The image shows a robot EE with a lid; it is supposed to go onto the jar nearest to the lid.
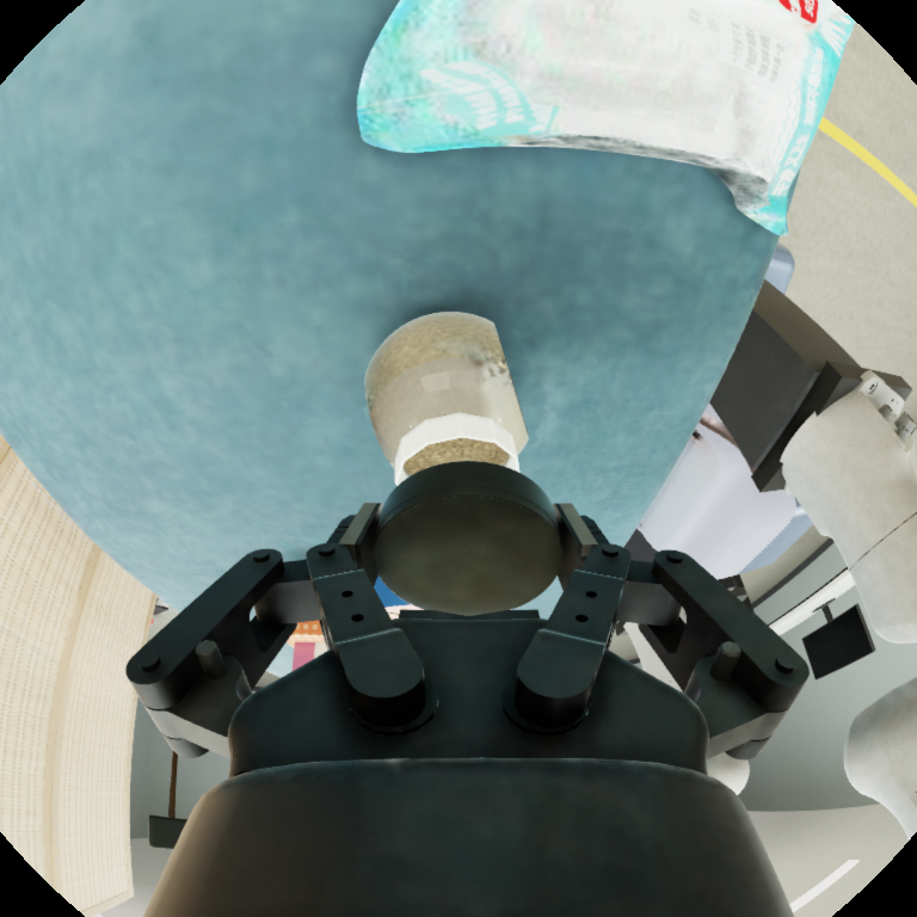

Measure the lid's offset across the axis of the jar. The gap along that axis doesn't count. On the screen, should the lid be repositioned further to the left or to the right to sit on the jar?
It should be repositioned further to the left.
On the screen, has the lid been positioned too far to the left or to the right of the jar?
It has been positioned too far to the right.
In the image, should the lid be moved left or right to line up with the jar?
Left
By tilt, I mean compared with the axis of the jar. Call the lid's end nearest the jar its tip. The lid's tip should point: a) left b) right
a
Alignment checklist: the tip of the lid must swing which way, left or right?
left
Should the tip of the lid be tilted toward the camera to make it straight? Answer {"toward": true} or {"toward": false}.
{"toward": true}
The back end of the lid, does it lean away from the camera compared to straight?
No
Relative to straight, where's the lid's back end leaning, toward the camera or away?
It's leaning toward the camera.
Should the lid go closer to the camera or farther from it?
Farther
